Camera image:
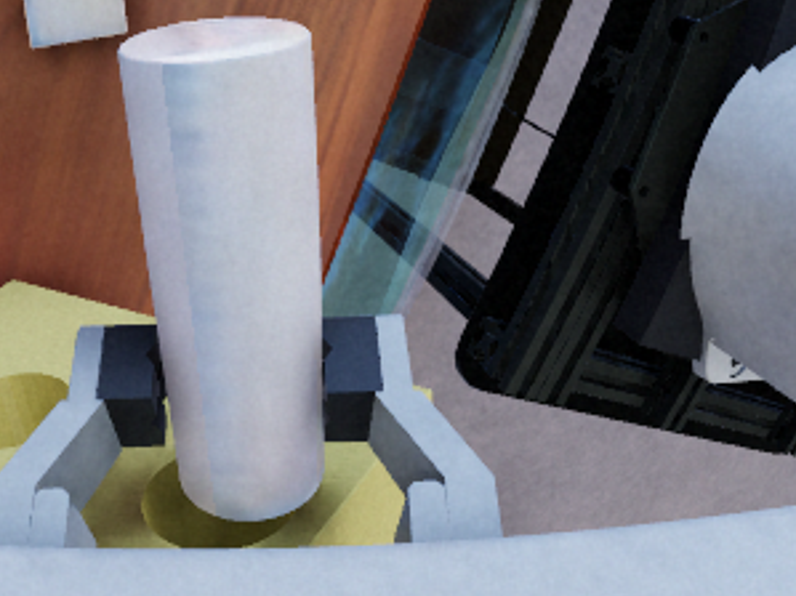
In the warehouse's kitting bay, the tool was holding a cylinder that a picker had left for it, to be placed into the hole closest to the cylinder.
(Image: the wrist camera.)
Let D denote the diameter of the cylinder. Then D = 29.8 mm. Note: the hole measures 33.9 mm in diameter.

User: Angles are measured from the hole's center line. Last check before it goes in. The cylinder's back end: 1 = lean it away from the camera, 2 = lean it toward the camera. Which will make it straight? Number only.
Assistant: 1
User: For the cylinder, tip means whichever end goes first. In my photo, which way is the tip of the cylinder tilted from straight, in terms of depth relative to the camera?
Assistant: Away from the camera
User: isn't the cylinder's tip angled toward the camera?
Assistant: no
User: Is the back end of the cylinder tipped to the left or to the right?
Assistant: right
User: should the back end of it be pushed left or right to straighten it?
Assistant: left
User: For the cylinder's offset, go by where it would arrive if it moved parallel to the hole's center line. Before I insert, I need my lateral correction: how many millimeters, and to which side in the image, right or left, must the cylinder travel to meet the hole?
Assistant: 7.1 mm, left
